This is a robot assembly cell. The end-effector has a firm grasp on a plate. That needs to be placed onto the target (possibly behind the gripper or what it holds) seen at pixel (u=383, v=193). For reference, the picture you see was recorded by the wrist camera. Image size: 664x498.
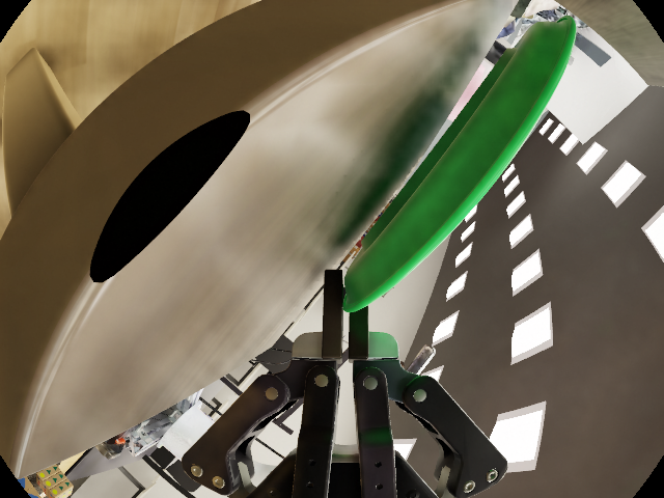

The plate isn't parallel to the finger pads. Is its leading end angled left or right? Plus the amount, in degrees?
Left, 51°
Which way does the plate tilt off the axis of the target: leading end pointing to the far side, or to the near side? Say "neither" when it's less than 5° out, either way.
neither
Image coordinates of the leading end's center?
(435, 145)
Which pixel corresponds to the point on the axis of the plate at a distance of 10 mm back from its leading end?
(451, 158)
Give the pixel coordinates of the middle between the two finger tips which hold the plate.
(346, 281)
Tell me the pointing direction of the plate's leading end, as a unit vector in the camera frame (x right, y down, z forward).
[-0.78, -0.62, 0.07]
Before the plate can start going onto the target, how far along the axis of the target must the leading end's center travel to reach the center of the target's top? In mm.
6 mm
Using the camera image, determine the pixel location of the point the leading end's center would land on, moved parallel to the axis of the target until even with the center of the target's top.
(424, 137)
